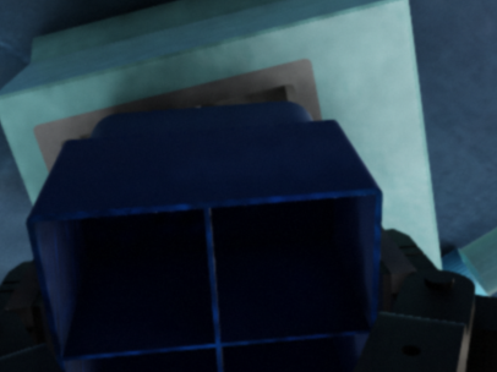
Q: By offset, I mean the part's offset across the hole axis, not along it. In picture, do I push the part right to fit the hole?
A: No

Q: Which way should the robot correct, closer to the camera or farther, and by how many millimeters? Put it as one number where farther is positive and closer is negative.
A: +5.0 mm

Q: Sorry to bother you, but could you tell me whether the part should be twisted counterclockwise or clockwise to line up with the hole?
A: Counterclockwise

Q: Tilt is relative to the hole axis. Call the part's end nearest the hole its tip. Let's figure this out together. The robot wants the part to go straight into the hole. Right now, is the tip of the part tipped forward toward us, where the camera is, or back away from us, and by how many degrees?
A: Forward toward us, 3.3 degrees.

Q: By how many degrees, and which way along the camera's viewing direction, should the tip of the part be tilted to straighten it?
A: 3.3° away from the camera
